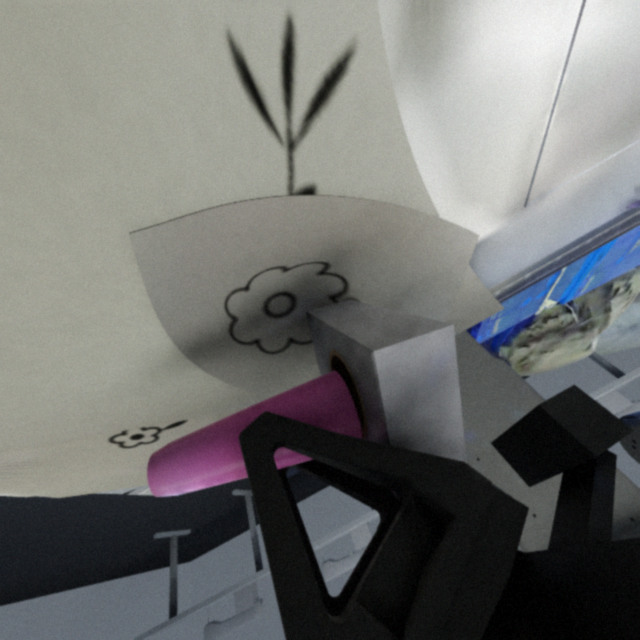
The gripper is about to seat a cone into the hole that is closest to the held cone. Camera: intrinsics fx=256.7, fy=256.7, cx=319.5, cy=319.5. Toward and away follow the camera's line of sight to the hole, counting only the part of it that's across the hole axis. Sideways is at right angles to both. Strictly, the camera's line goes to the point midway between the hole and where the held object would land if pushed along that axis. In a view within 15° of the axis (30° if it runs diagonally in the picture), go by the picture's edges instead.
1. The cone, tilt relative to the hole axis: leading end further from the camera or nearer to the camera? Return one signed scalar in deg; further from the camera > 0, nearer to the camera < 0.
0

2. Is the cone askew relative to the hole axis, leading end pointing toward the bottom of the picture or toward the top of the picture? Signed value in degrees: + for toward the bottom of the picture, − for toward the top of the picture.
1
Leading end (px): [345, 406]
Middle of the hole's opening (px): [345, 392]
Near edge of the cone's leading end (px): [354, 404]
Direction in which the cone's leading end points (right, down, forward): [0.94, -0.25, 0.23]
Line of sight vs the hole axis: 76°
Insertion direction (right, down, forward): [0.93, -0.27, 0.24]
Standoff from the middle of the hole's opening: 2.9 mm
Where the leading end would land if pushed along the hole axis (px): [350, 404]
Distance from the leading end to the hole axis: 6.4 mm
